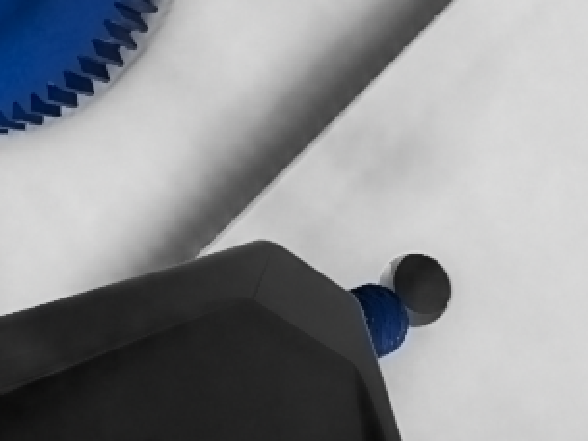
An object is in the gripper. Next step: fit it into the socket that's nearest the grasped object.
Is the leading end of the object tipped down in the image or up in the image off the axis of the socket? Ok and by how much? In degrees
Unclear from this view: somewhere between 23° up and 25° down. I'd look again from closer, or from another side.

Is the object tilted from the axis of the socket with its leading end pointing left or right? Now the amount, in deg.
Can't tell exactly from this view: somewhere between 0° and 48° right. I'd look again from closer, or from another side.

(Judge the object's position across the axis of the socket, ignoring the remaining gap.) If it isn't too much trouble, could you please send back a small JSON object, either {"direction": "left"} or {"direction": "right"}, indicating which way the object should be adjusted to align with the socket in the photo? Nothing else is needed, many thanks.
{"direction": "right"}

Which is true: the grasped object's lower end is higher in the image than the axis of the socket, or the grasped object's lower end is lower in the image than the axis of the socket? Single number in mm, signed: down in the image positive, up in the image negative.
2

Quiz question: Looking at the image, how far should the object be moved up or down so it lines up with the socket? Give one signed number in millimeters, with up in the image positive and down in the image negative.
+2 mm

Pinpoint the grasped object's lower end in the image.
[374, 319]

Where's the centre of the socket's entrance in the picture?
[414, 290]

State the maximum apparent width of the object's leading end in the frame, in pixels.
74

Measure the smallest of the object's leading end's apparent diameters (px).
67

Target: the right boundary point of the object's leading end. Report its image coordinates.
[409, 322]

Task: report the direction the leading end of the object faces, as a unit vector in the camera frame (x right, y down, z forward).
[0.51, -0.02, 0.86]

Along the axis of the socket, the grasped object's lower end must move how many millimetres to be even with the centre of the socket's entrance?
Can't tell exactly from nearly end-on: roughly 6 to 20 mm. A side view would help.

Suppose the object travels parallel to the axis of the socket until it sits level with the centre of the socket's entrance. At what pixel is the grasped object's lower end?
[392, 306]
